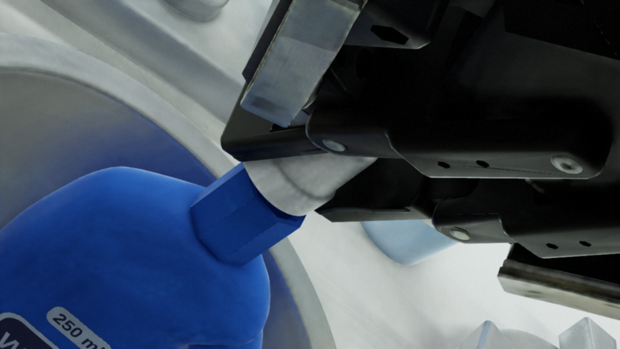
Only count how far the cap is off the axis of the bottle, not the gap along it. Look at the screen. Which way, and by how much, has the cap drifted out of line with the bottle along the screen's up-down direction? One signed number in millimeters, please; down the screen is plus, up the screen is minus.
-4.1 mm
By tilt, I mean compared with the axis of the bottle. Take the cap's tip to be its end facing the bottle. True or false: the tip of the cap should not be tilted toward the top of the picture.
True
